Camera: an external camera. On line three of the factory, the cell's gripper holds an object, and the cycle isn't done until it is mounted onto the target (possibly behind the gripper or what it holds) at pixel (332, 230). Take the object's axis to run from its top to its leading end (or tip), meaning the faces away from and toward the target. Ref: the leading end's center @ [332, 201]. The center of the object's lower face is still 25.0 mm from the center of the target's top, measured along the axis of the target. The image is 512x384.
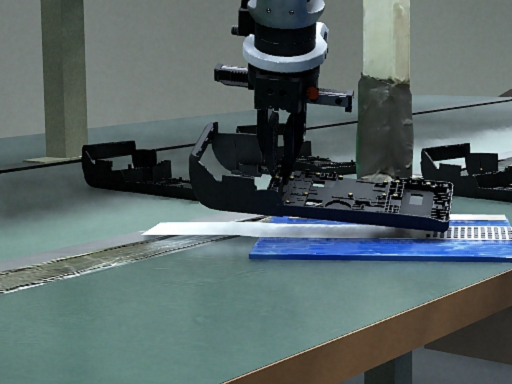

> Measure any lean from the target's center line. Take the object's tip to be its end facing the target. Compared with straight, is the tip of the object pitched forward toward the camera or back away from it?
The tip is pitched back away from the camera.
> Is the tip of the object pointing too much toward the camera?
No
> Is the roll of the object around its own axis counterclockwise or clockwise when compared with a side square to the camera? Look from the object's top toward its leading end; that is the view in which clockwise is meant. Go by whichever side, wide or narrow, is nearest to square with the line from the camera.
clockwise
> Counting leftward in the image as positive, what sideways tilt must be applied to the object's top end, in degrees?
2.9°
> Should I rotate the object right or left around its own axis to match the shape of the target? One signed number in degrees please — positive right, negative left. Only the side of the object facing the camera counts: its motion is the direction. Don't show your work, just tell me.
1.0
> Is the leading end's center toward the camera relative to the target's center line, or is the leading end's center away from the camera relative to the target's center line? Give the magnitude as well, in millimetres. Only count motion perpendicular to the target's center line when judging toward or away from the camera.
Can't tell exactly from this view: somewhere between 14 mm toward and 7 mm away. I'd look again from closer, or from another side.
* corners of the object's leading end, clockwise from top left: [227, 171], [452, 193], [447, 234], [208, 209]
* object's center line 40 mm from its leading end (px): [334, 157]
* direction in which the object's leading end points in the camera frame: [-0.02, 0.90, 0.44]
